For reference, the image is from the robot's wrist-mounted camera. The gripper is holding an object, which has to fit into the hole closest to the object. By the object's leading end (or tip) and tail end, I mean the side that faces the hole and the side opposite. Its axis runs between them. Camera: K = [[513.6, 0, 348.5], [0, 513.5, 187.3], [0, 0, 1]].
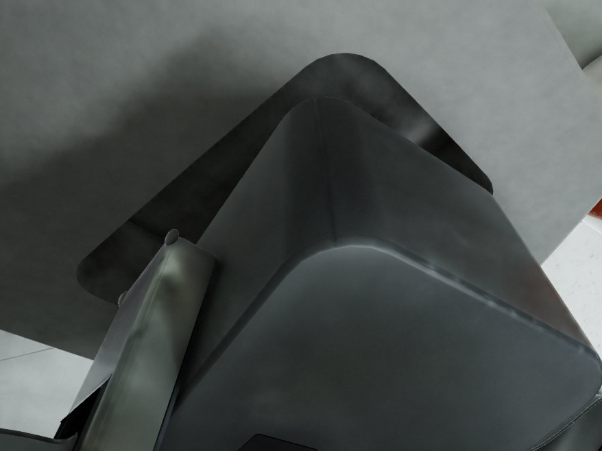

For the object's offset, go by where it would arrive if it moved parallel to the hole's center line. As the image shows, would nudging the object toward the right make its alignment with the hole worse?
Yes
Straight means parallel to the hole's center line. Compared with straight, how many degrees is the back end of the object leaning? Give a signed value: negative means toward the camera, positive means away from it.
-12°
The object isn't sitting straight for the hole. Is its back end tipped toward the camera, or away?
Toward
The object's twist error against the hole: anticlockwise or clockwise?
The twist error is anticlockwise.
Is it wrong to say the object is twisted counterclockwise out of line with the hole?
No
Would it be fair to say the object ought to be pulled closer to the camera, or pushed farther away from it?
pulled
